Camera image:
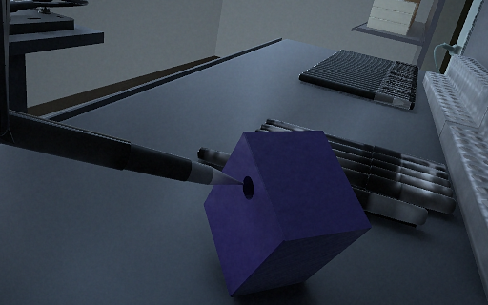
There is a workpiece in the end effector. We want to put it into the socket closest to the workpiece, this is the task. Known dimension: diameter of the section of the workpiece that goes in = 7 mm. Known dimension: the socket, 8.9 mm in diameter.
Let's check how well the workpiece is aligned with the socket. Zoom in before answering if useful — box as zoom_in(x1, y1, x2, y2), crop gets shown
zoom_in(200, 130, 300, 230)
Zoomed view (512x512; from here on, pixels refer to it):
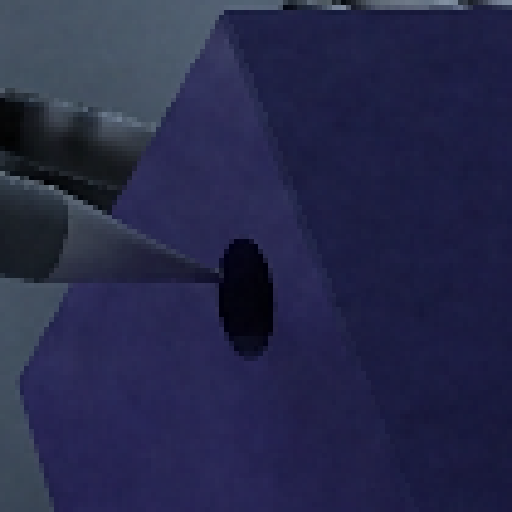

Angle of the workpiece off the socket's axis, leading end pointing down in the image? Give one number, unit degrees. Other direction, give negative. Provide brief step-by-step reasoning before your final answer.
Leading end at (222, 278)
10 mm back along its center line: (106, 250)
If it were straight, that would be at (98, 288)
The difference has a component of 36.9 px up in the image
At about 13.95 px/mm, that's 36.9 / 13.95 = 2.6 mm
Its back end leans asin(2.6 / 10) = 15° that way, so its leading end points down in the image
Answer: 15

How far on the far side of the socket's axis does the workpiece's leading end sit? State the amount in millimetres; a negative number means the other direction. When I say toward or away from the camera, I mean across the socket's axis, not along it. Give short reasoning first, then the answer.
Leading end at (222, 278), socket at (245, 298)
Gap along the axis ≈ 0.3 mm
Pushed straight in, it lands at (226, 278)
Its miss has a component of 17.8 px away from the camera
Scale that way ≈ 6.23 px/mm
Offset = 17.8 / 6.23 = 2.9 mm
Answer: 2.9

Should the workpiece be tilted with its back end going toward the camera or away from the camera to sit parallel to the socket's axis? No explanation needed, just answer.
Away
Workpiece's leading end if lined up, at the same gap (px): (241, 298)
